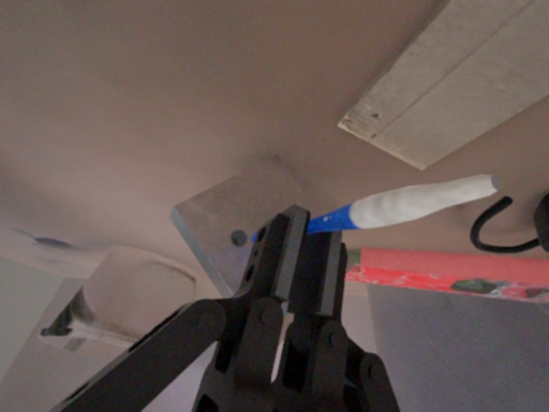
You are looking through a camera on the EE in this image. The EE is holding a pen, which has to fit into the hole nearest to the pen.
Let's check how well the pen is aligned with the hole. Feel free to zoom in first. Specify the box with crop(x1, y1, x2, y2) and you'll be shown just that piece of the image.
crop(200, 180, 310, 290)
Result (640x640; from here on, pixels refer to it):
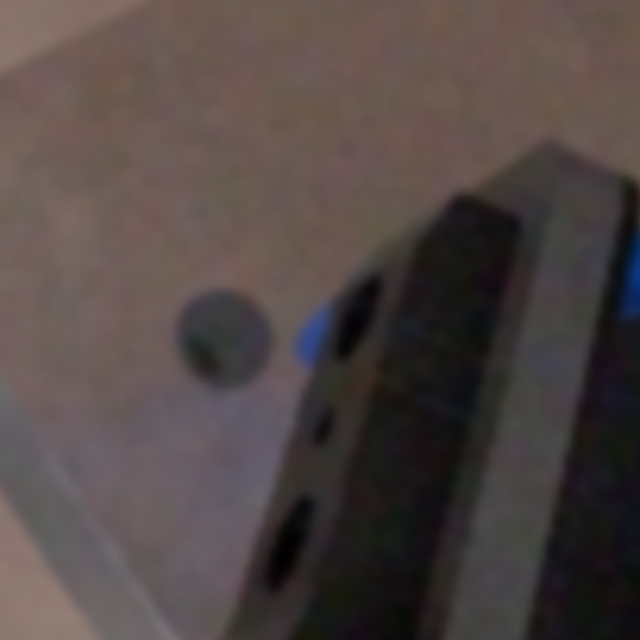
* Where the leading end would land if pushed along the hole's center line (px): (289, 358)
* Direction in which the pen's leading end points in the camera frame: [-0.39, 0.18, 0.90]
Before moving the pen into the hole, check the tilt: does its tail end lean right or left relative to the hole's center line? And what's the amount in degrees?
Unclear from this view: probably between 14° left and 15° right. I'd look again from closer, or from another side.
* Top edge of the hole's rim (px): (228, 289)
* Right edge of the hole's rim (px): (274, 345)
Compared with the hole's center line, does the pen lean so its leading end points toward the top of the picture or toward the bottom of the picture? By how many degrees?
Hard to tell from this view: probably between 21° up and 7° down. A closer look or another angle would help.
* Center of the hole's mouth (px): (225, 338)
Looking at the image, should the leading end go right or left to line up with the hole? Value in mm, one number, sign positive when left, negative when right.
8
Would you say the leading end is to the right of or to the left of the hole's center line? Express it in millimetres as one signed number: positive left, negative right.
-8
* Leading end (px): (300, 352)
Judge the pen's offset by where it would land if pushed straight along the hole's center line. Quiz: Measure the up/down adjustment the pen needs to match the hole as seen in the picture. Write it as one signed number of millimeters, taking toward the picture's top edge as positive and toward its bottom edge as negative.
+1 mm
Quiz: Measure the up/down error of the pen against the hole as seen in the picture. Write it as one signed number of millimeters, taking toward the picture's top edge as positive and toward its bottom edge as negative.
-1 mm
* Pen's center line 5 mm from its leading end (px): (313, 348)
